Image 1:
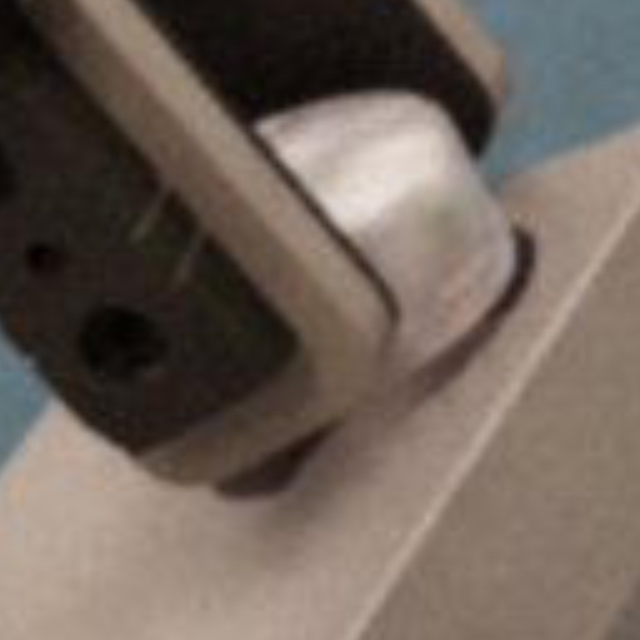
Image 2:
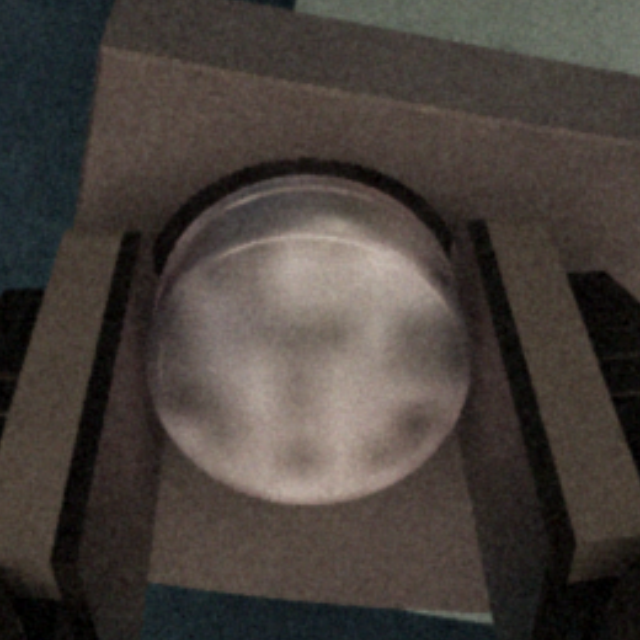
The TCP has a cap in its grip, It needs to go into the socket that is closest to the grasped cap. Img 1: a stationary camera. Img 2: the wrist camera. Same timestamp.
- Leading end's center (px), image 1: (342, 320)
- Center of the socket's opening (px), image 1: (369, 361)
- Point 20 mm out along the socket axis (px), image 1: (206, 161)
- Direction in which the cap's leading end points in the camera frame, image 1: [0.42, 0.81, 0.42]
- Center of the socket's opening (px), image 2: (304, 295)
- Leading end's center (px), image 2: (307, 317)
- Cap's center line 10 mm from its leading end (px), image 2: (309, 366)
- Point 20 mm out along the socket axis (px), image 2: (312, 443)
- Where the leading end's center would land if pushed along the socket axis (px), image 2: (306, 290)
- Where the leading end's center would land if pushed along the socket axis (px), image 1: (374, 359)
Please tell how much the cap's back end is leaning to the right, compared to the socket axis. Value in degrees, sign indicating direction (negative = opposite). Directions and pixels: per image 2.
-1
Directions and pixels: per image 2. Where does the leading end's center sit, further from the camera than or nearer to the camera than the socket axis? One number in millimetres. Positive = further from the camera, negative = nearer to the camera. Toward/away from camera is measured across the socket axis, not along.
-1
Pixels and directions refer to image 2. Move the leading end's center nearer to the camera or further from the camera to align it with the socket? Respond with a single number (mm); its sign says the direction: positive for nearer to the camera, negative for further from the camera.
-1
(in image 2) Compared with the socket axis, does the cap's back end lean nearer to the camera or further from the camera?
Nearer
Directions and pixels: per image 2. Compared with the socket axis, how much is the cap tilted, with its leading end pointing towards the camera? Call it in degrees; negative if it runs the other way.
-14
